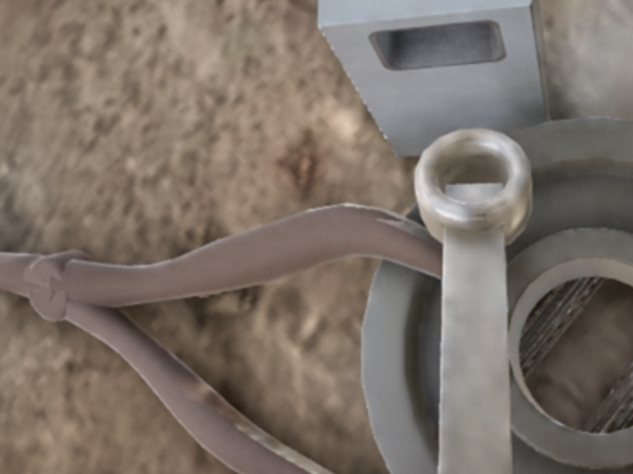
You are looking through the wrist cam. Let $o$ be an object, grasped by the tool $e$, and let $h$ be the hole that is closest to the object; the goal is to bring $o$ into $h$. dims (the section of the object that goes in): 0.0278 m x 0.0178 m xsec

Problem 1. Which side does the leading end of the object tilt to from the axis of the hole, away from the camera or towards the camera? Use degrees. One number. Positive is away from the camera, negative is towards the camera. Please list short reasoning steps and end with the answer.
If it were straight, the object would be seen about 68° from end-on
It's seen about 51° from end-on
Its tail end leans 68 - 51 = 17° towards the camera, so its leading end points away from the camera
Answer: 17
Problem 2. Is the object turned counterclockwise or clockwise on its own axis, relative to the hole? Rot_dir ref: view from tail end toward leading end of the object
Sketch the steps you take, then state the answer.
Across its leading end, its midline runs from (449, 146) to (497, 144)
Matched to the hole, that would run from (449, 147) to (497, 142)
So it's rolled about 5° clockwise
Answer: clockwise
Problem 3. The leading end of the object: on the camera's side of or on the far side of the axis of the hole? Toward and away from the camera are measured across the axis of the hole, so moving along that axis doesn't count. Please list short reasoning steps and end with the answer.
Leading end at (473, 145), hole at (438, 46)
Gap along the axis ≈ 24.4 mm
Pushed straight in, it lands at (470, 59)
Its miss has a component of 13.2 px away from the camera
Scale that way ≈ 1.82 px/mm
Offset = 13.2 / 1.82 = 7.3 mm
Answer: far side
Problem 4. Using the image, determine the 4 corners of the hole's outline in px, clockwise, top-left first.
(372, 33), (492, 21), (501, 59), (390, 69)
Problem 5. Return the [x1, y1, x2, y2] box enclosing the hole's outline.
[372, 21, 501, 69]
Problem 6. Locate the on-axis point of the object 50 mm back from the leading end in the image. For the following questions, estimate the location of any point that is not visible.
(477, 325)
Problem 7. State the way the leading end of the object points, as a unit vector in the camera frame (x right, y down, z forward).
[0.00, -0.78, 0.63]
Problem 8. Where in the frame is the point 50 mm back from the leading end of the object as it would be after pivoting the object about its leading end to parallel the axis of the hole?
(479, 346)
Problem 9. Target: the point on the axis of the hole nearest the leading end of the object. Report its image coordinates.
(440, 135)
